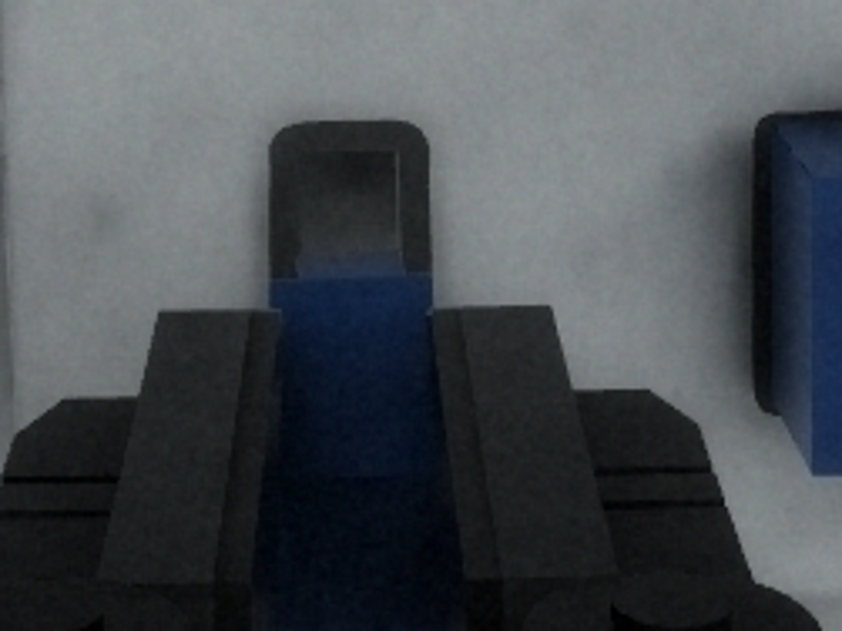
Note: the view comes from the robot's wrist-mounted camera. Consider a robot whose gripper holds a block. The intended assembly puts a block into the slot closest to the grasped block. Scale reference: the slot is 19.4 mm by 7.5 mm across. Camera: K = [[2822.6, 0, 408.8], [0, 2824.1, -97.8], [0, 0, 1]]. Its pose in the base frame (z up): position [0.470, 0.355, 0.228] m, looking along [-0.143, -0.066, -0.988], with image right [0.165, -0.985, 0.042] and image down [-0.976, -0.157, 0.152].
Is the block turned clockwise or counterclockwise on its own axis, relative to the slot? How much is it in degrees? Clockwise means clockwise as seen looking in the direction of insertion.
Counterclockwise, 2°
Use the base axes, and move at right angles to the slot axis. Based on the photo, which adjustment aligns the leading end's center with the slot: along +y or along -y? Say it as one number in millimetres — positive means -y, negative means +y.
+0.8
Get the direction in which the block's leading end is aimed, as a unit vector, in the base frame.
[0.02, -0.02, -1.00]
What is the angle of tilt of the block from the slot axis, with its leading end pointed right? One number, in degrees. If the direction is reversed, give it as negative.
+1
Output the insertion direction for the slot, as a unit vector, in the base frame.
[0.00, 0.00, -1.00]
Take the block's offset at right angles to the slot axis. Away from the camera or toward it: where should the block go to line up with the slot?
Away from it
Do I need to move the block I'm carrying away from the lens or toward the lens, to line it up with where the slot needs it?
I need to move it away from the lens.
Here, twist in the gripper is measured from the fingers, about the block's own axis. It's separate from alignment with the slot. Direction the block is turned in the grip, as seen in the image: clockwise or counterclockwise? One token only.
counterclockwise
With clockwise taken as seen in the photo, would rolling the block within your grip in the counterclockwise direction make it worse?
Yes
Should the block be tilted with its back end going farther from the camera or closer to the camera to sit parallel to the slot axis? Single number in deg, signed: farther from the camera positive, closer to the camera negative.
-1
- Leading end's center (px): (356, 391)
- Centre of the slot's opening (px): (351, 279)
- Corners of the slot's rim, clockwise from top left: (297, 151), (400, 149), (405, 405), (303, 408)
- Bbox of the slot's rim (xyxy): [297, 149, 405, 408]
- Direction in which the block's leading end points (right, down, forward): [-0.02, -0.17, 0.99]
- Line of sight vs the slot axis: 16°
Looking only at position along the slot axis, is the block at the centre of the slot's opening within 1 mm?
No
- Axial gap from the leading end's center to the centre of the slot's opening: 32.8 mm
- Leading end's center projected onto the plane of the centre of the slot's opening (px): (346, 246)
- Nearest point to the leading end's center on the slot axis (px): (363, 430)
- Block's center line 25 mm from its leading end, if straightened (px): (367, 544)
